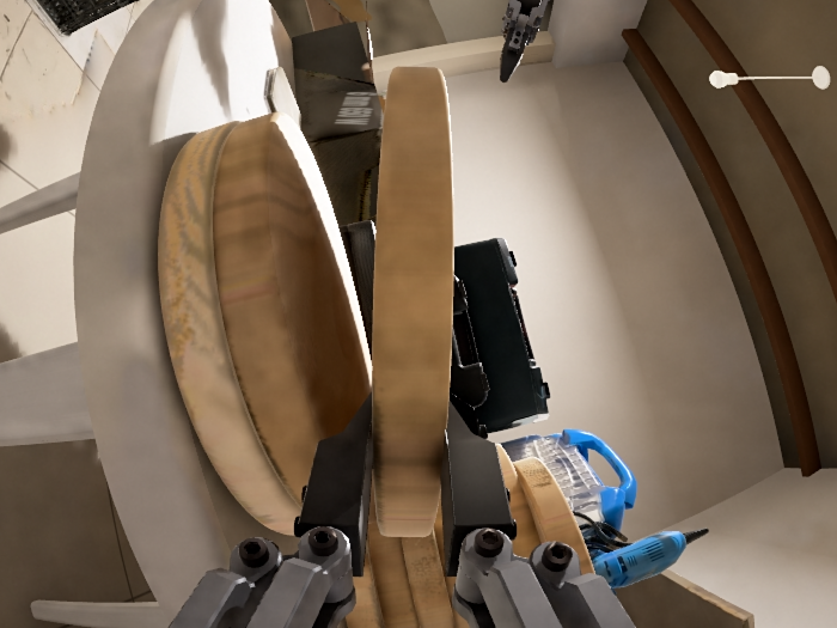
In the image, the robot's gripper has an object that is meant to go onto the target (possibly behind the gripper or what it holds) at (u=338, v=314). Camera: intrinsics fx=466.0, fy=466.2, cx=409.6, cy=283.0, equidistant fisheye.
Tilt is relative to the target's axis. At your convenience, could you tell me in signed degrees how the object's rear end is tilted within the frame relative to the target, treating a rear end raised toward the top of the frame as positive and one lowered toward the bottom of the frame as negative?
-14.6°
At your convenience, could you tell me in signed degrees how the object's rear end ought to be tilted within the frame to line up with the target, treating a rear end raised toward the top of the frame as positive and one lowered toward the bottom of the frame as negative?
+14.6°
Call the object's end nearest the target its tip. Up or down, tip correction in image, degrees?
Down 14.6°
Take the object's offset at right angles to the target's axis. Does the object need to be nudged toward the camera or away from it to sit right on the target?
Away from it
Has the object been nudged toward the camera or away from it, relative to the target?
Toward it
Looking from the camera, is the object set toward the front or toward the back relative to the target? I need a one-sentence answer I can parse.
It is set toward the front.
